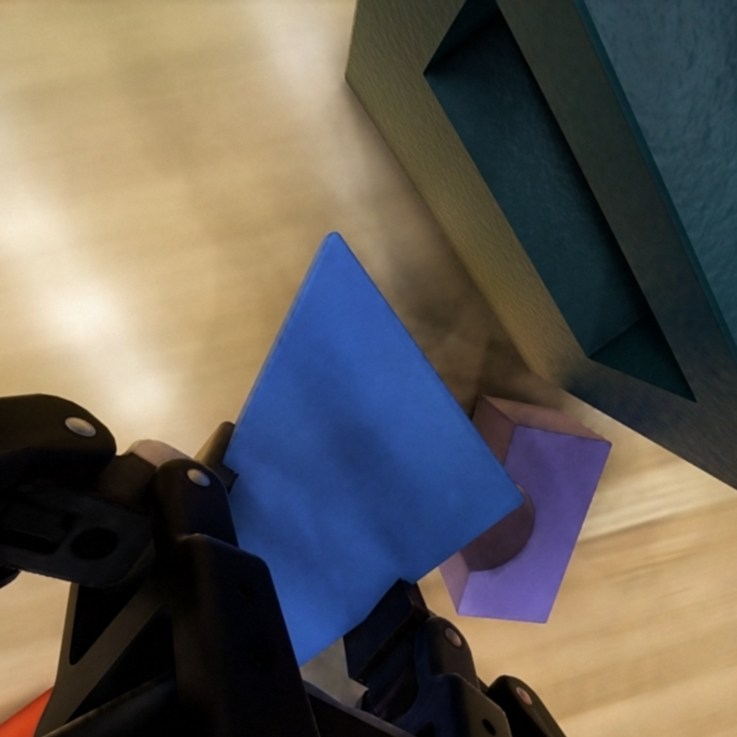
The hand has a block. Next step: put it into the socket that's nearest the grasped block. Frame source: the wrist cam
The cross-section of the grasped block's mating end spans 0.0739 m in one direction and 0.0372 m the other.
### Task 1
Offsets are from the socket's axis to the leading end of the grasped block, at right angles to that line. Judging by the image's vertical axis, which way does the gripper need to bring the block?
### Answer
Up
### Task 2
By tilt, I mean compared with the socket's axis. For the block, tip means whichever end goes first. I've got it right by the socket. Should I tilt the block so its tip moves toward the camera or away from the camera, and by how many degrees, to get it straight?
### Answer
Tip toward the camera, 2°
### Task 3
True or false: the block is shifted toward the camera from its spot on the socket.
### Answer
False
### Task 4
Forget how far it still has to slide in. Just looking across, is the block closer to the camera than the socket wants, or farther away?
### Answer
farther away
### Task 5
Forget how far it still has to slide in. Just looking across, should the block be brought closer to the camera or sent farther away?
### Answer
closer
